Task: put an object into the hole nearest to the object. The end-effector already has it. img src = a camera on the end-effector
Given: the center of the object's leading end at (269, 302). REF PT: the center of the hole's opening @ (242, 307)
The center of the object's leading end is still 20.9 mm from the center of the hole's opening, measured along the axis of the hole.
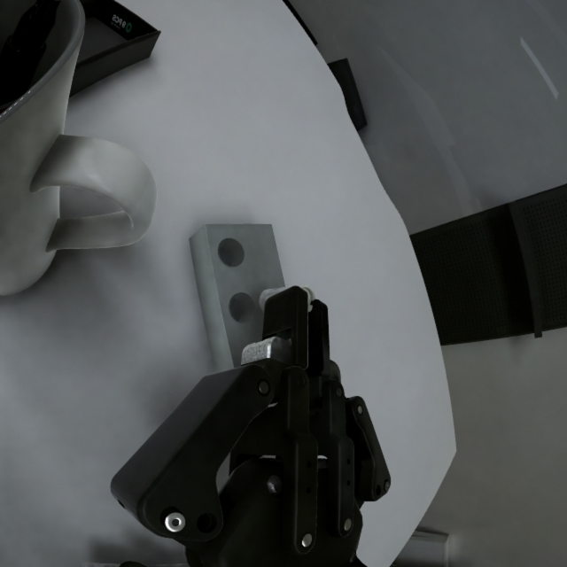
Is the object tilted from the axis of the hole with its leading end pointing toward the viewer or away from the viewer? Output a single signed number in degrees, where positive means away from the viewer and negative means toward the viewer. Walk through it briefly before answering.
If it were straight, the object would be seen about 37° from end-on
It's seen about 40° from end-on
Its back end leans 40 - 37 = 3° away from the viewer, so its leading end points toward the viewer
=> -3
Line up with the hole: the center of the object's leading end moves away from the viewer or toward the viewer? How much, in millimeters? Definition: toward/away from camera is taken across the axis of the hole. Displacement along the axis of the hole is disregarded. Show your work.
Leading end at (269, 302), hole at (242, 307)
Gap along the axis ≈ 20.9 mm
Pushed straight in, it lands at (248, 307)
Its miss has a component of 6.3 px away from the viewer
Scale that way ≈ 1.41 px/mm
Offset = 6.3 / 1.41 = 4.5 mm
=> 4.5 mm toward
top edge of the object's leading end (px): (266, 289)
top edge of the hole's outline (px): (238, 292)
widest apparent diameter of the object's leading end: 26 px
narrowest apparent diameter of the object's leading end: 20 px
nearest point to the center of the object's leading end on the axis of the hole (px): (262, 302)
